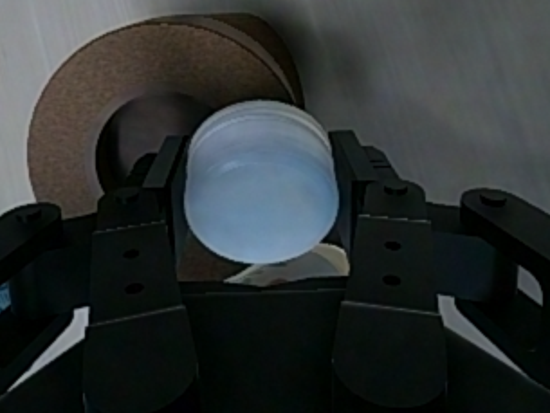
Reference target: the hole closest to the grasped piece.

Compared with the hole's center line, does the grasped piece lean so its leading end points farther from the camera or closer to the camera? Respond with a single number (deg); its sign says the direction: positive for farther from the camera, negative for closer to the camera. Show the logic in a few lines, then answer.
Leading end at (260, 161)
20 mm back along its center line: (261, 210)
If it were straight, that would be at (260, 186)
The difference has a component of 24.2 px farther from the camera
At about 3.81 px/mm, that's 24.2 / 3.81 = 6.4 mm
Its back end leans asin(6.4 / 20) = 19° that way, so its leading end points closer to the camera
=> -19
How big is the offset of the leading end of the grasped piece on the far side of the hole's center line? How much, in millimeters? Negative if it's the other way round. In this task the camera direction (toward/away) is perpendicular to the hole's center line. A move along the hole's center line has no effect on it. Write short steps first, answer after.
Leading end at (260, 161), hole at (167, 162)
Gap along the axis ≈ 8.4 mm
Pushed straight in, it lands at (259, 152)
Its miss has a component of 32.3 px closer to the camera
Scale that way ≈ 3.2 px/mm
Offset = 32.3 / 3.2 = 10.1 mm
=> -10.1
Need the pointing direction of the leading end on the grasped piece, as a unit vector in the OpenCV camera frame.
[-0.03, -0.48, 0.88]
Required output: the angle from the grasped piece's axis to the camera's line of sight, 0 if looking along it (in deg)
38°
